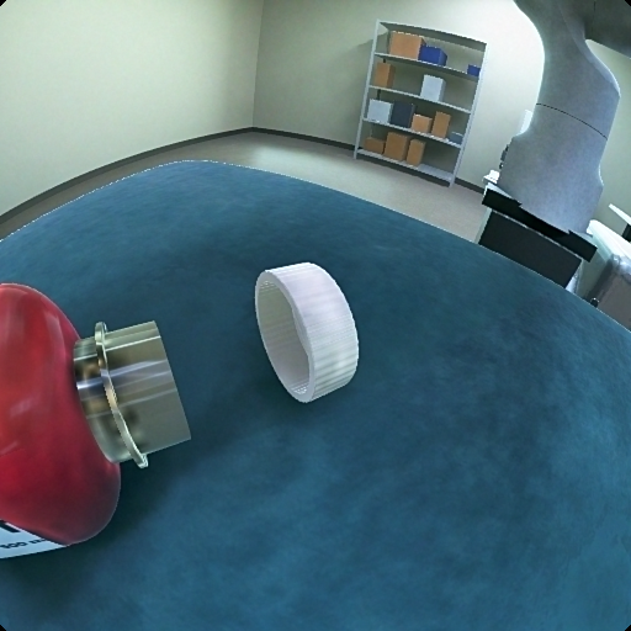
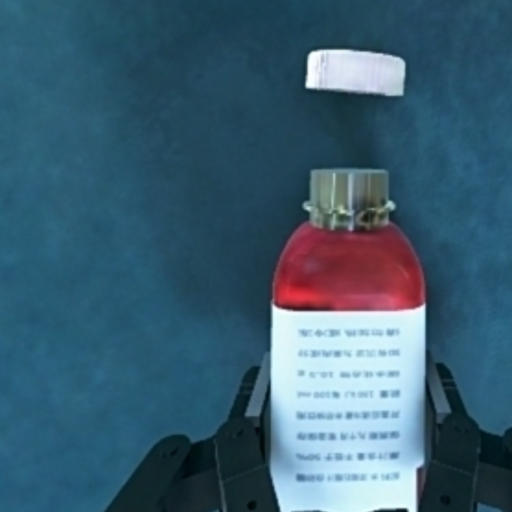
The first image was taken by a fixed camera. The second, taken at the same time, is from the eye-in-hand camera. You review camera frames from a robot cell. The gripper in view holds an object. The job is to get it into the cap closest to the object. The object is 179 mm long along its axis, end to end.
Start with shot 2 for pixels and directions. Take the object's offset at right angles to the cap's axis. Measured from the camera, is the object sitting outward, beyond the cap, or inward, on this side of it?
Outward
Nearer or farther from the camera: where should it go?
nearer
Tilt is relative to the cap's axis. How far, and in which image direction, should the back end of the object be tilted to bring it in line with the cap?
4° to the left
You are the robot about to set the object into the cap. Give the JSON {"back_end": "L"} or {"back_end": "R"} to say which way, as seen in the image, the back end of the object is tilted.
{"back_end": "R"}
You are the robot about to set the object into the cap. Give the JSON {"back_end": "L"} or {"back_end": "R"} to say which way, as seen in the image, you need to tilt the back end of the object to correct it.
{"back_end": "L"}
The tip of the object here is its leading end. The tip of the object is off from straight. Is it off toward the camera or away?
away
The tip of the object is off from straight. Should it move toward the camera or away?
toward
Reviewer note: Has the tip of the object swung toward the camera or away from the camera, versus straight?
The tip has swung 7° away from the camera.
